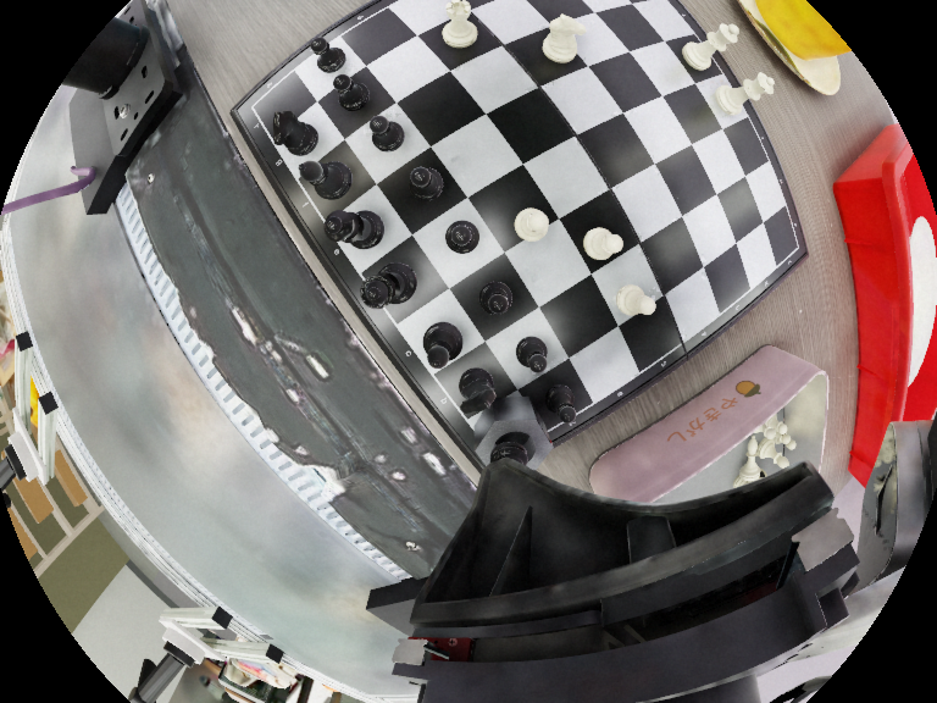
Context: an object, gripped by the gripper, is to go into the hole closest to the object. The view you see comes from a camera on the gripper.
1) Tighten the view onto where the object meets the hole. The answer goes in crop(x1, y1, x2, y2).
crop(440, 400, 570, 530)
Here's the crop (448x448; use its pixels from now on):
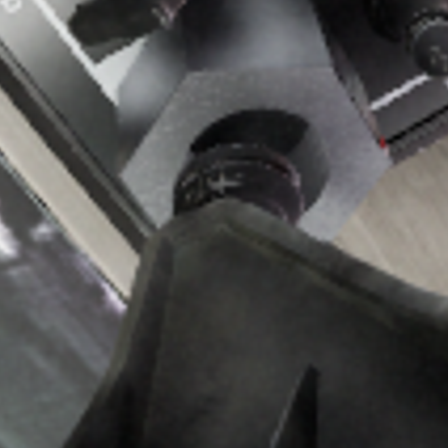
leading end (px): (235, 185)
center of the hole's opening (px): (256, 171)
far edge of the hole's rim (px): (266, 229)
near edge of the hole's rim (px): (245, 109)
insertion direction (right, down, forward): [0.01, -0.29, 0.96]
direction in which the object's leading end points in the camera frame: [0.02, -0.49, 0.87]
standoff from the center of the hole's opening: 3.5 mm
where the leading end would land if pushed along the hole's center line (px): (232, 171)
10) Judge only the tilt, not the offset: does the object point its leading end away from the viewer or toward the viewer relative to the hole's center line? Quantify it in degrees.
12 degrees toward
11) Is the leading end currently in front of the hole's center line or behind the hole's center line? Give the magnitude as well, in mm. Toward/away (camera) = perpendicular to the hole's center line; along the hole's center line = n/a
0.8 mm in front
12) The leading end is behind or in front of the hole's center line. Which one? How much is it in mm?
0.8 mm in front
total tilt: 12 degrees
